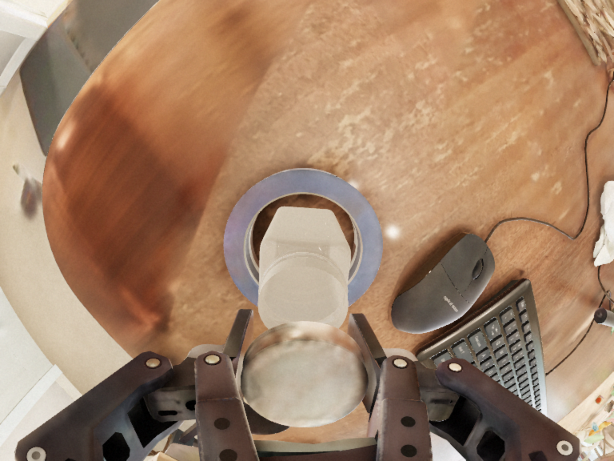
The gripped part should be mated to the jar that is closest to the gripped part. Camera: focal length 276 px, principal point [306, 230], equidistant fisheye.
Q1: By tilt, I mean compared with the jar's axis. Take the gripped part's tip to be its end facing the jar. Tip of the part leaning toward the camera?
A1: No
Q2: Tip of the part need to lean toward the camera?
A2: Yes
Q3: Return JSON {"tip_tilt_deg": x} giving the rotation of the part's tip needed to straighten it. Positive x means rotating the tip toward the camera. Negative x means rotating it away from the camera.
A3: {"tip_tilt_deg": 4}
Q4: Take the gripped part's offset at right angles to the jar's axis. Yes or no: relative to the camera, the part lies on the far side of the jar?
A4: Yes
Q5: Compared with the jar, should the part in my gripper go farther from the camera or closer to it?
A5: It should go closer to the camera.
